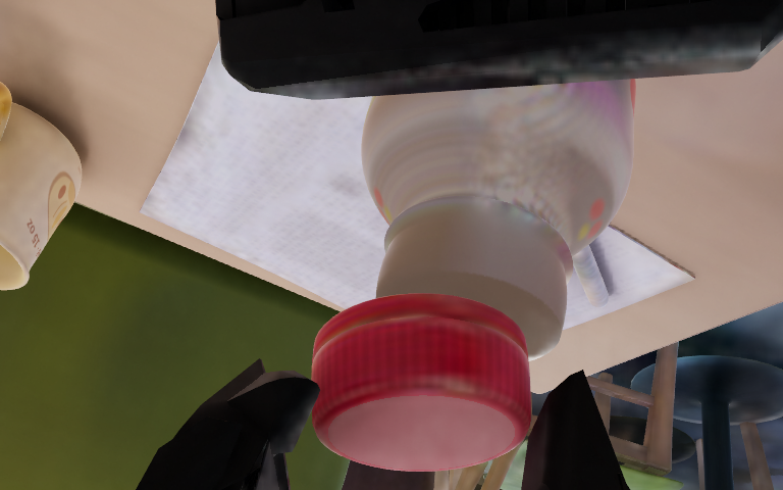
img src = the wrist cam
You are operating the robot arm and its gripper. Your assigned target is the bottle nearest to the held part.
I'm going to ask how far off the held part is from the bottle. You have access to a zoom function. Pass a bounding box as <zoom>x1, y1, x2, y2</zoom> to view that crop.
<zoom>230, 10, 710, 490</zoom>
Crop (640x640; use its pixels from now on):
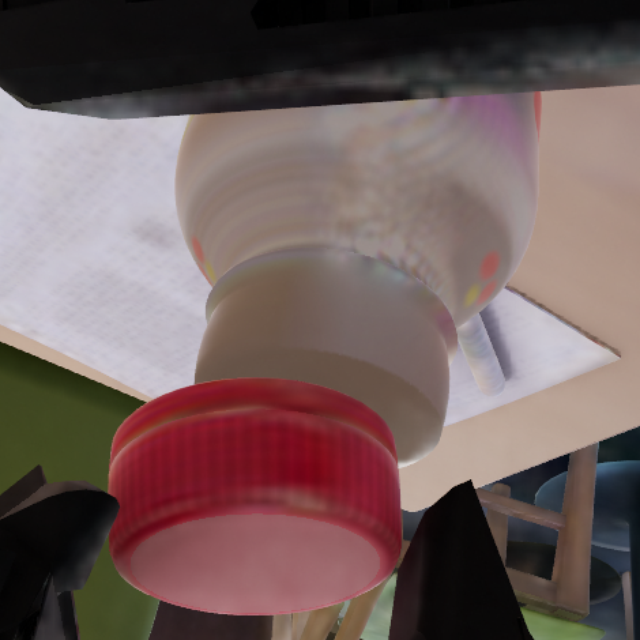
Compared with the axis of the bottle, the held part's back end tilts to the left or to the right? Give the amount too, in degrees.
11° right
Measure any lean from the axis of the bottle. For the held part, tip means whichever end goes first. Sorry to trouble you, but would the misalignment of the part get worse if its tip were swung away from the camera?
Yes
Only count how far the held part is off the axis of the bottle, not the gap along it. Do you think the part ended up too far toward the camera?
No
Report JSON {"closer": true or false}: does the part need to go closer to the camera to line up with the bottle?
{"closer": true}
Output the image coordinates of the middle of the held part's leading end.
(252, 454)
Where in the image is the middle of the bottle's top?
(314, 418)
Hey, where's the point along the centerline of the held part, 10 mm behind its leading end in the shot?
(253, 517)
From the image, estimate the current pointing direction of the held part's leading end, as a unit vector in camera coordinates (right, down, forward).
[0.01, -0.79, 0.61]
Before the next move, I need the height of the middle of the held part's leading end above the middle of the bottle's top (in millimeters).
7
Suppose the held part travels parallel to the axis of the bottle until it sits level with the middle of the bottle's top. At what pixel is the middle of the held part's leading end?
(261, 411)
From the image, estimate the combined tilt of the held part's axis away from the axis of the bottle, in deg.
12
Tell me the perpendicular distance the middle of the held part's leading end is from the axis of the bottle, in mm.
8
